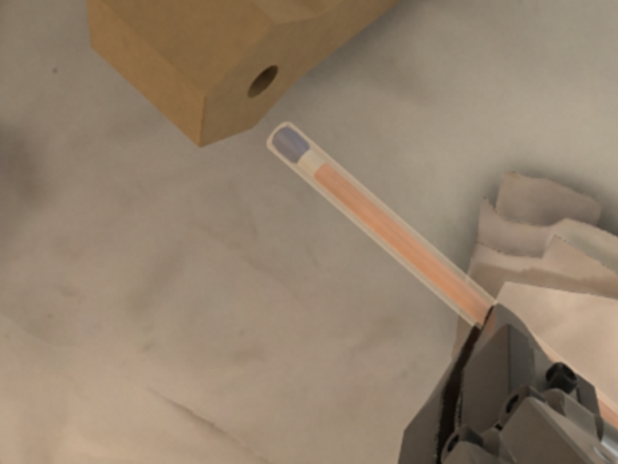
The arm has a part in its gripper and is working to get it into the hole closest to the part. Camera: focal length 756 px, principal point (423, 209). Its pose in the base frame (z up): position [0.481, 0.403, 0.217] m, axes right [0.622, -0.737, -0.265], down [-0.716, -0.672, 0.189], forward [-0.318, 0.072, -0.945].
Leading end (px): (276, 132)
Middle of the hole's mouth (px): (262, 81)
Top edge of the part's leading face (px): (288, 120)
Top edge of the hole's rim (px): (277, 66)
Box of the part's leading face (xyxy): [264, 119, 288, 145]
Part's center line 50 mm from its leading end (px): (442, 276)
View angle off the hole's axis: 71°
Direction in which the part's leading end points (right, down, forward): [-0.76, -0.65, 0.06]

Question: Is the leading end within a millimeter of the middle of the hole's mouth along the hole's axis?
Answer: No
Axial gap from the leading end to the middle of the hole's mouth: 11.1 mm
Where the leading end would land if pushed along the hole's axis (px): (241, 100)

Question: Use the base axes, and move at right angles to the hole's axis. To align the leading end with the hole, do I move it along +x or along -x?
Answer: +x

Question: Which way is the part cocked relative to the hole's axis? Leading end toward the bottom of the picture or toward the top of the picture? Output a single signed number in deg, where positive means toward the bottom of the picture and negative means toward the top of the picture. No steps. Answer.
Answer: 2

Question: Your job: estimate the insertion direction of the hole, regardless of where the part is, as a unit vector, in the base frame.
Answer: [0.00, 1.00, 0.00]

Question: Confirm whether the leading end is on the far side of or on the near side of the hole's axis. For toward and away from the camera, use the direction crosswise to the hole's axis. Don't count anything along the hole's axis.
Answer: Near side

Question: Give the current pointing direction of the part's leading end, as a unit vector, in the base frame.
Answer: [-0.02, 1.00, 0.02]

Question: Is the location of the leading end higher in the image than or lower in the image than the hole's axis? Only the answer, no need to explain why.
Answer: Lower

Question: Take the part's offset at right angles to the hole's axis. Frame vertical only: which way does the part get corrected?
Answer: Toward the top

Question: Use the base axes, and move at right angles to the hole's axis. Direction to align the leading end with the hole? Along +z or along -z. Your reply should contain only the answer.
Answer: -z

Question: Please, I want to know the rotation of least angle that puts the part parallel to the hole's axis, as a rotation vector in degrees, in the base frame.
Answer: [-1, 0, -1]
